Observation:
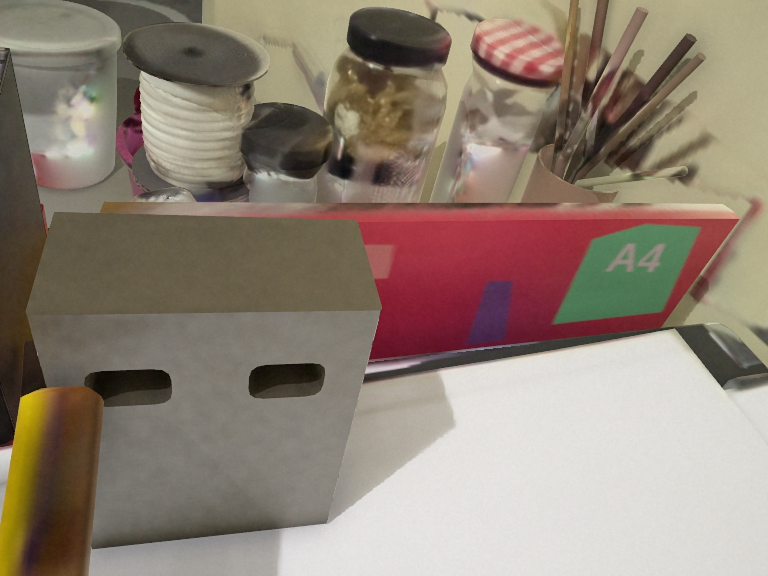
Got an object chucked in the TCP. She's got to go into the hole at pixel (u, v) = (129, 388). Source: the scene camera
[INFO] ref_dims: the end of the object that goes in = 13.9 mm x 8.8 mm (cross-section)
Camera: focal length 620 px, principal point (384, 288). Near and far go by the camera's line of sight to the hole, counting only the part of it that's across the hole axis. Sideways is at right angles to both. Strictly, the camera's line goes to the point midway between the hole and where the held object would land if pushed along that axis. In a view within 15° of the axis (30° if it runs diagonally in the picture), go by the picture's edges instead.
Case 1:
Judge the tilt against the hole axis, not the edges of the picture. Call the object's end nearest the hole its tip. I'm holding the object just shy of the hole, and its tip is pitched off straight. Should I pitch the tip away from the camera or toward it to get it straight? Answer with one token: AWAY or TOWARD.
AWAY

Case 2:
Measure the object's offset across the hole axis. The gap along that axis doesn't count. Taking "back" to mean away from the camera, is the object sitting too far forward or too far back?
too far forward

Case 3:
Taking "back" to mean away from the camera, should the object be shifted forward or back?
back

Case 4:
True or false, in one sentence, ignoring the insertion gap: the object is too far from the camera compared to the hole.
False, it is not too far from the camera.

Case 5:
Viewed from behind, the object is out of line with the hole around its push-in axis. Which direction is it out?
Counterclockwise

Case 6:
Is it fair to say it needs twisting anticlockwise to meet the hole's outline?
No

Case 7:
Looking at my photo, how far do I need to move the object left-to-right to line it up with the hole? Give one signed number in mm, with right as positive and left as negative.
+12 mm

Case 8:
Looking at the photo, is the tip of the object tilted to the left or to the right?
To the left.

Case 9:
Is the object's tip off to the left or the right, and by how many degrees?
The left, 3°
